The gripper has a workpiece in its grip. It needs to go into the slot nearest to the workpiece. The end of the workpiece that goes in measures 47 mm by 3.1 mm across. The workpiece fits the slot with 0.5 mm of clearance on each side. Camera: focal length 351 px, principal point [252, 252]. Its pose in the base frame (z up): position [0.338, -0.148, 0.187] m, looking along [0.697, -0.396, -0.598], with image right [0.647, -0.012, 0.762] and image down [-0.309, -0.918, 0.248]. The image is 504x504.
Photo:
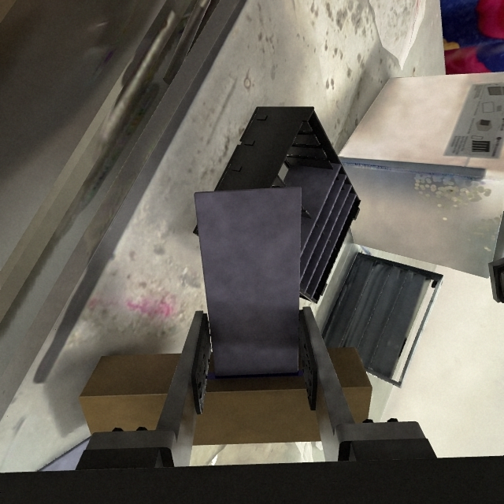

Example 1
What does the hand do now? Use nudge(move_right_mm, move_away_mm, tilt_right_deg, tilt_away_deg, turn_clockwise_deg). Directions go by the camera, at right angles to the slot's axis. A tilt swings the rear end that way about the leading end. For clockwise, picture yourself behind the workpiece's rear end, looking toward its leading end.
nudge(0.0, 0.0, 0, 1, 1)
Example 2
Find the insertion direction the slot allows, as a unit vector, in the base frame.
[0.04, -1.00, 0.00]
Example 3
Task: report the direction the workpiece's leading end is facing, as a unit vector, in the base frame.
[0.05, -1.00, 0.00]
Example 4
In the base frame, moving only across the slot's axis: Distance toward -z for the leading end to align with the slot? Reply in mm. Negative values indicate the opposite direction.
0
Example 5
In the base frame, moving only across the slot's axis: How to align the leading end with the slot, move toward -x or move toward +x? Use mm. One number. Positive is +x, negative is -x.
0
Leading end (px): [256, 373]
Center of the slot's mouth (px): [256, 374]
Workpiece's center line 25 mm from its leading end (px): [254, 338]
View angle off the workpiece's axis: 45°
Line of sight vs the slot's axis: 46°
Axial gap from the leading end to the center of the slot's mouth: 1 mm
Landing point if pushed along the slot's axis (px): [256, 374]
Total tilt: 1°
